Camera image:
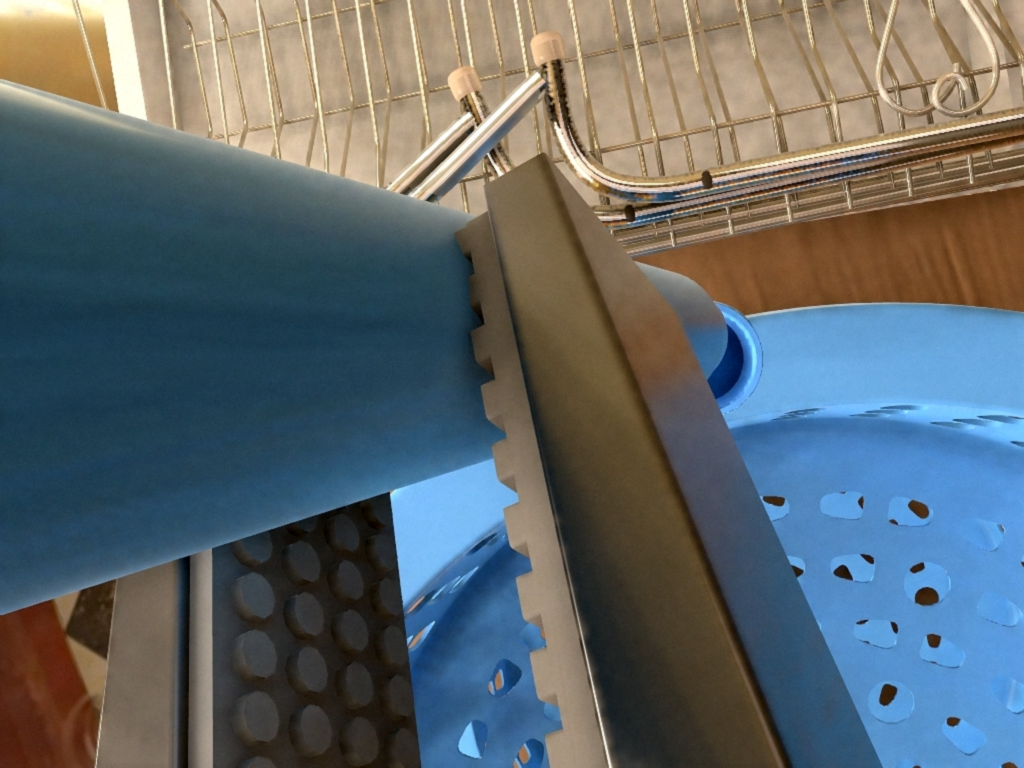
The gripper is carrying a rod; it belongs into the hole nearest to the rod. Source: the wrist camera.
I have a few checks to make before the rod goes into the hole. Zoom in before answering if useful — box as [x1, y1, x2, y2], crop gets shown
[510, 180, 800, 470]
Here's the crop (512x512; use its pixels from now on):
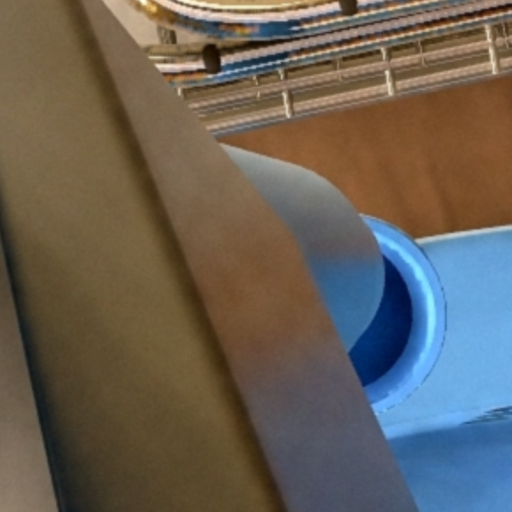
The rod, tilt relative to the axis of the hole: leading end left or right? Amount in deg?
Unclear from this view: somewhere between 21° left and 39° right. I'd look again from closer, or from another side.
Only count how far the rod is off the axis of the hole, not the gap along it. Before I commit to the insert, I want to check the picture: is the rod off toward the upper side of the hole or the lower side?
It's off toward the upper side in the picture.
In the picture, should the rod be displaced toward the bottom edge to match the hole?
Yes
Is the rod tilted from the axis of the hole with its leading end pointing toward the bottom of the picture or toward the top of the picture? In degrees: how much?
Can't tell exactly from this view: somewhere between 14° up and 45° down. I'd look again from closer, or from another side.
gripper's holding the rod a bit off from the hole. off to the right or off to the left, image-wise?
to the left
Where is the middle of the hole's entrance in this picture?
(341, 317)
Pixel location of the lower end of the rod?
(299, 276)
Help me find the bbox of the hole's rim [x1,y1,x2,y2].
[252, 228, 432, 406]
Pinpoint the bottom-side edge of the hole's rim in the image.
(341, 407)
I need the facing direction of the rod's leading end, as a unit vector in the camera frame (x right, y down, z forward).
[0.36, -0.05, 0.93]
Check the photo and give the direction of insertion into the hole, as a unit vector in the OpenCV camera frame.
[0.15, -0.03, 0.99]
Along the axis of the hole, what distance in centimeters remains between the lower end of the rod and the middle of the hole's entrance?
Unclear from nearly end-on: about 0.00 to 2.00 cm. A look from the side would settle it.
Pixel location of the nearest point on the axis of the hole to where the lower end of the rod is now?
(348, 319)
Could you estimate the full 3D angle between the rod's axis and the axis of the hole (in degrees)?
12°
